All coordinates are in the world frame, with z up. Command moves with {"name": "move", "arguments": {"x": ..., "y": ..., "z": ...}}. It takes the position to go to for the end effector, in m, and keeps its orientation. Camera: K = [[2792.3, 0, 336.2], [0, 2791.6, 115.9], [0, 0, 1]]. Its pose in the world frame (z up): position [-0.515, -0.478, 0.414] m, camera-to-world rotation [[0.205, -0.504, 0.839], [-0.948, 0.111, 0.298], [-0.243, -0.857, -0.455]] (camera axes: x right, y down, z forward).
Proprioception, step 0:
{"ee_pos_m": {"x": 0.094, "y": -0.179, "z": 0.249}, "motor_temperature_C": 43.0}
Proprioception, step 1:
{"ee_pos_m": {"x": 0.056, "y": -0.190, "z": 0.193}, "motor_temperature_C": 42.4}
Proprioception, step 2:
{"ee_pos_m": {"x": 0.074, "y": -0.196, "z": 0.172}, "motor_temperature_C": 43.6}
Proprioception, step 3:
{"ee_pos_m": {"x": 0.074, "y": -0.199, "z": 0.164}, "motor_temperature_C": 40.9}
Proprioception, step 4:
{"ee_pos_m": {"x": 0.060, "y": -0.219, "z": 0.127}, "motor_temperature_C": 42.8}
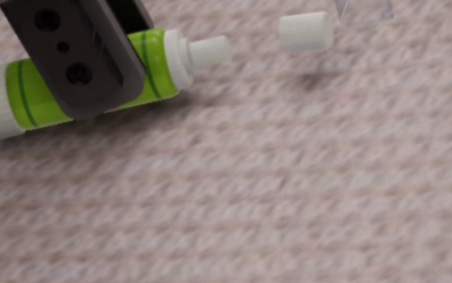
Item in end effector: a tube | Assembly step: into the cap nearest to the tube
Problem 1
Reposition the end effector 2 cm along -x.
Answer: {"name": "move", "arguments": {"x": 0.040, "y": -0.219, "z": 0.127}}
